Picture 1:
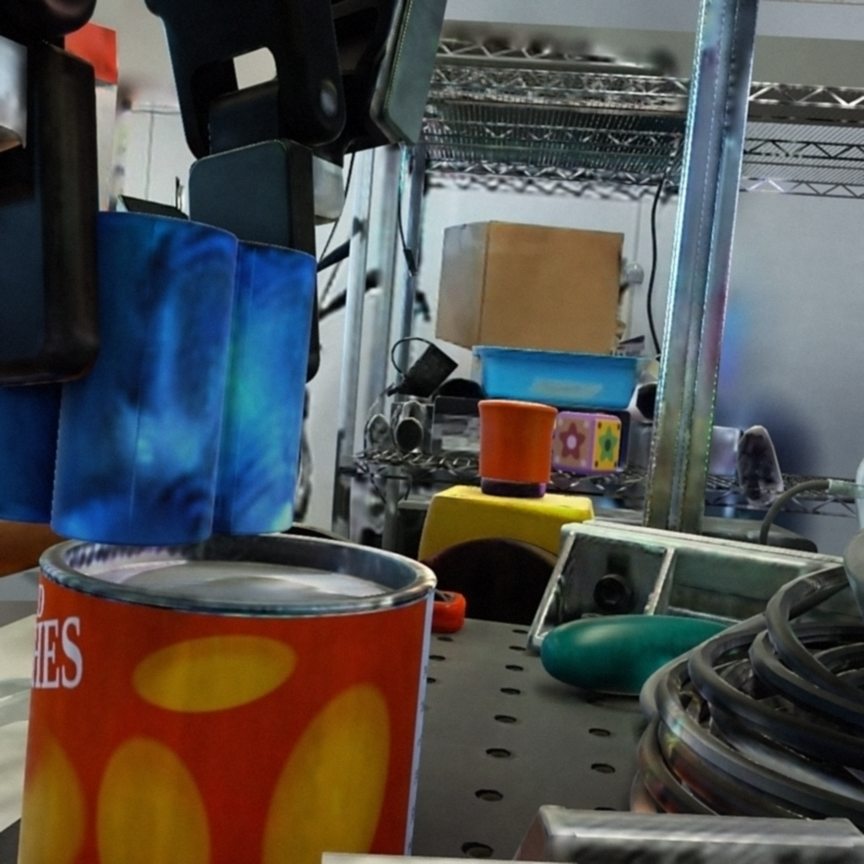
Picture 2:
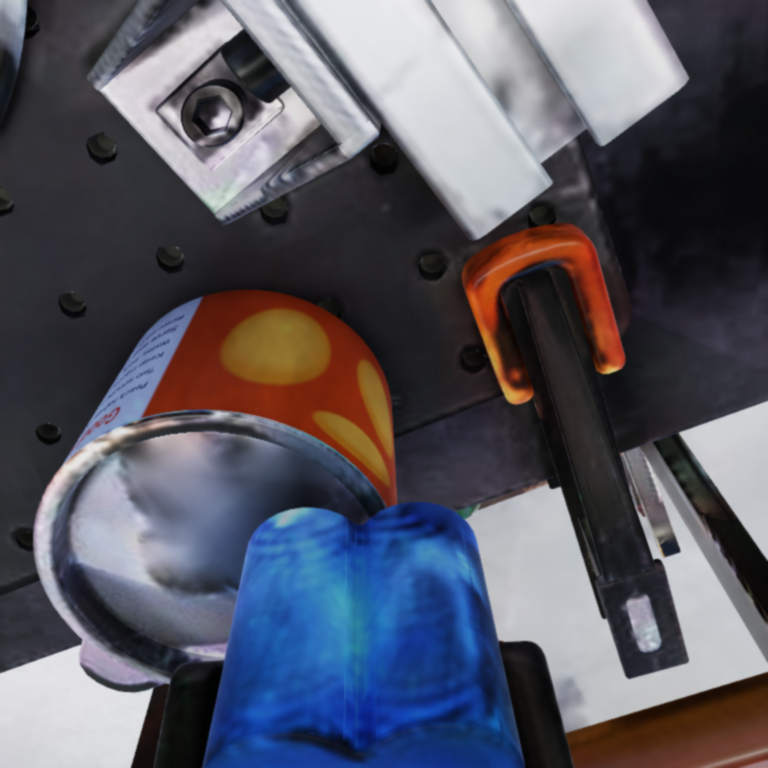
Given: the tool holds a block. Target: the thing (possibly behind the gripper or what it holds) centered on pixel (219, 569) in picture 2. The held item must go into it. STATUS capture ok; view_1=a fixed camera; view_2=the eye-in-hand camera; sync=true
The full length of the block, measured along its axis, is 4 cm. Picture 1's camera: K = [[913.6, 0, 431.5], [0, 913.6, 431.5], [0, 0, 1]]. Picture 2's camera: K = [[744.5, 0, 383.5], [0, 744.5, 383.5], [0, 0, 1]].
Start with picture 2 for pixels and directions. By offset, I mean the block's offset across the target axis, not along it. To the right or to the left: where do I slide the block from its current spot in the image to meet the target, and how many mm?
To the left, 25.1 mm
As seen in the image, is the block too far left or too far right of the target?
Too far right
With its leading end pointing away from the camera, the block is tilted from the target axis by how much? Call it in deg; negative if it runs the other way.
+1
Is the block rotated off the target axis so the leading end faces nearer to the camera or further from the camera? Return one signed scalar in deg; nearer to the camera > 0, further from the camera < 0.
-1
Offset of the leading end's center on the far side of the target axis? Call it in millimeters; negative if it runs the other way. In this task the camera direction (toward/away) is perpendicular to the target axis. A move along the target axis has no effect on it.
-6.6
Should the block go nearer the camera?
No
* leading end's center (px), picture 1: [138, 517]
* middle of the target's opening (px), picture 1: [246, 562]
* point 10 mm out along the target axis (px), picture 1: [251, 503]
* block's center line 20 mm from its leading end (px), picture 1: [150, 379]
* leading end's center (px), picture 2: [365, 593]
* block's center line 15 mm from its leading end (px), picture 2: [366, 665]
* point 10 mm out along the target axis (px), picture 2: [210, 611]
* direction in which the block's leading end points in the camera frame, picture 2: [-0.03, -0.46, 0.89]
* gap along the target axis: 9.8 mm
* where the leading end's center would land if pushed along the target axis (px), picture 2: [364, 552]
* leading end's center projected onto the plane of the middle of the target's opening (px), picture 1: [134, 585]
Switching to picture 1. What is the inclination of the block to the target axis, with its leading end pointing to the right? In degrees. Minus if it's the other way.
-1
